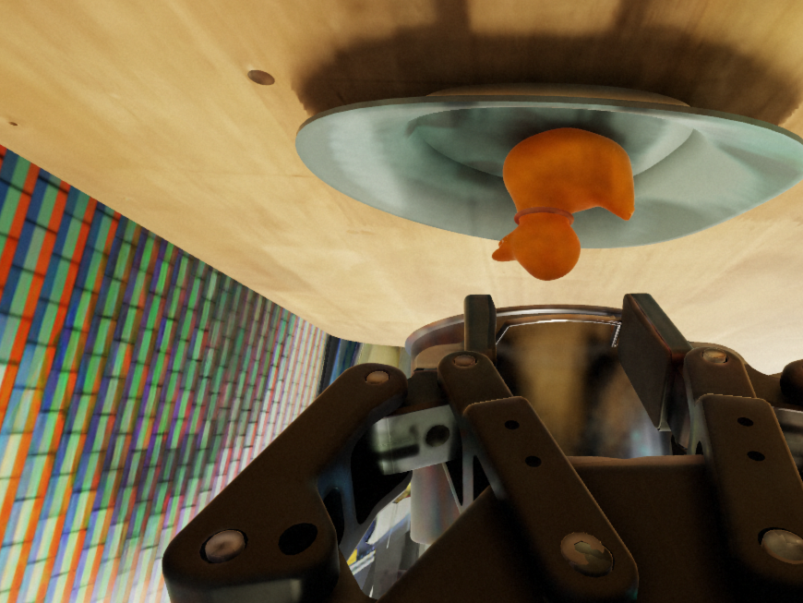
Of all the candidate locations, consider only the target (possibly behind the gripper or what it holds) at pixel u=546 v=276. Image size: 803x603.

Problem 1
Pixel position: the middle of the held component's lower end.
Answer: [533, 343]

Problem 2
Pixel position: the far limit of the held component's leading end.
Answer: [533, 369]

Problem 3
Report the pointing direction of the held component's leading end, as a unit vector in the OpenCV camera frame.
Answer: [-0.02, -0.95, 0.31]

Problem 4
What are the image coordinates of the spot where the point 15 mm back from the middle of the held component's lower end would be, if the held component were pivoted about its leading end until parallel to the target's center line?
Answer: [530, 383]

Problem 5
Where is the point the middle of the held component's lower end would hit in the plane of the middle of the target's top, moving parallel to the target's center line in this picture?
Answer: [536, 283]

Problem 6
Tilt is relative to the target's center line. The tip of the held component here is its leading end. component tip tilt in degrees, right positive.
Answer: -7

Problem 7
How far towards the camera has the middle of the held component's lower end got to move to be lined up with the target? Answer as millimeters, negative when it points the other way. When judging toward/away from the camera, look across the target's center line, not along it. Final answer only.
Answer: 11.2

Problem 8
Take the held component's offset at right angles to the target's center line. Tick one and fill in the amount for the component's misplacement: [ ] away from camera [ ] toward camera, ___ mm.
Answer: Away from camera, 11.2 mm

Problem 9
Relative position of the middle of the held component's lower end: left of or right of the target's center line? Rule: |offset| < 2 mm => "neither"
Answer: Left

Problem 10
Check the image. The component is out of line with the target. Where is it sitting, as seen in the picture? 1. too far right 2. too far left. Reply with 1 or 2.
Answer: 2

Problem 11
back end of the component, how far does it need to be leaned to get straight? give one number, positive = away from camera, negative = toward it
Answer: +5°

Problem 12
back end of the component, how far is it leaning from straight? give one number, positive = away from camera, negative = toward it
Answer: -5°

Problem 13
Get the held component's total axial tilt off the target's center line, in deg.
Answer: 9
